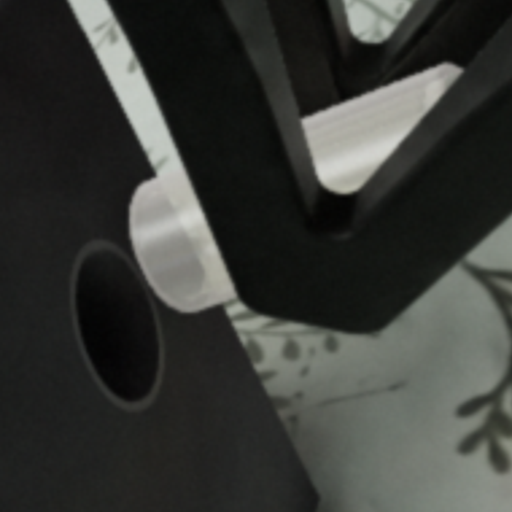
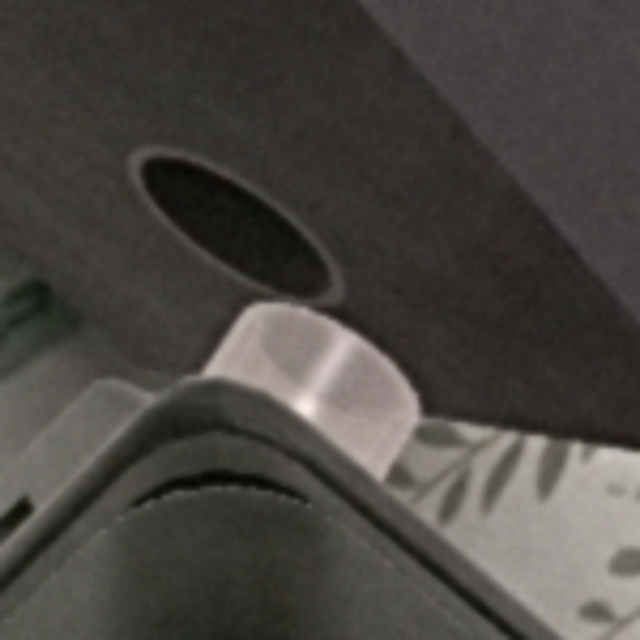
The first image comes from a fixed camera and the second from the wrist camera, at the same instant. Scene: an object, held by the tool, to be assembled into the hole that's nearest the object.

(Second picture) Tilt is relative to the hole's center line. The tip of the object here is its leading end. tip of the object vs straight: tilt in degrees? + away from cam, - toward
+5.9°
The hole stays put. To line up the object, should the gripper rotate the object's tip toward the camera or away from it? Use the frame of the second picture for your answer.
Rotate the tip 5.9° toward the camera.
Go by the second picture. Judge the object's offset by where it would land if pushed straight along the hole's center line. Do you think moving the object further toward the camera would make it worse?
No
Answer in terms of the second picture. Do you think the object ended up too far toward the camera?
No
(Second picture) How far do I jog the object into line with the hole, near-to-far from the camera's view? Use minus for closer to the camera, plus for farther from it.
-5.2 mm
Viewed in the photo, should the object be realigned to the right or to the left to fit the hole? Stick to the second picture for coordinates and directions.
Left
